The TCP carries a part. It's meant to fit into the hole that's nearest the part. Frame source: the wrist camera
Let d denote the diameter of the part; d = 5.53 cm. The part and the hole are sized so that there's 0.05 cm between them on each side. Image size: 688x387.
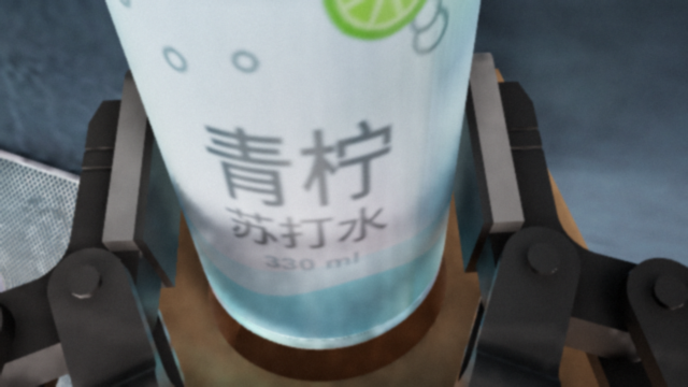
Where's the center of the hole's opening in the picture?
(326, 272)

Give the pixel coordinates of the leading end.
(323, 244)

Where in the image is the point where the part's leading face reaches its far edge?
(312, 158)

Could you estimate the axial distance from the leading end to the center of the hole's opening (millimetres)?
6.0

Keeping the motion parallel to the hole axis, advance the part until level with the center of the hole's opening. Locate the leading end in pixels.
(325, 260)

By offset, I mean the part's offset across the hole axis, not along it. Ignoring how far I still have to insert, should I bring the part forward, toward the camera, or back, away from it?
I should bring it forward.

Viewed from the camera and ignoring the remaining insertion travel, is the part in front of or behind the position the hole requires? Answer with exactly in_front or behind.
behind

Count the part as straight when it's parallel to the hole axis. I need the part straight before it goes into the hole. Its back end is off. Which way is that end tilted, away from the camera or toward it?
Toward the camera.

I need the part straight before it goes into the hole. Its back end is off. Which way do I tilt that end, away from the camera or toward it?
Away from the camera.

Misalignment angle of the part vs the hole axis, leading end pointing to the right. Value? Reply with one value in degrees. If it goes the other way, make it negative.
-1

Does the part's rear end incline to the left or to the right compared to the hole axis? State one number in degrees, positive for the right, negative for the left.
1
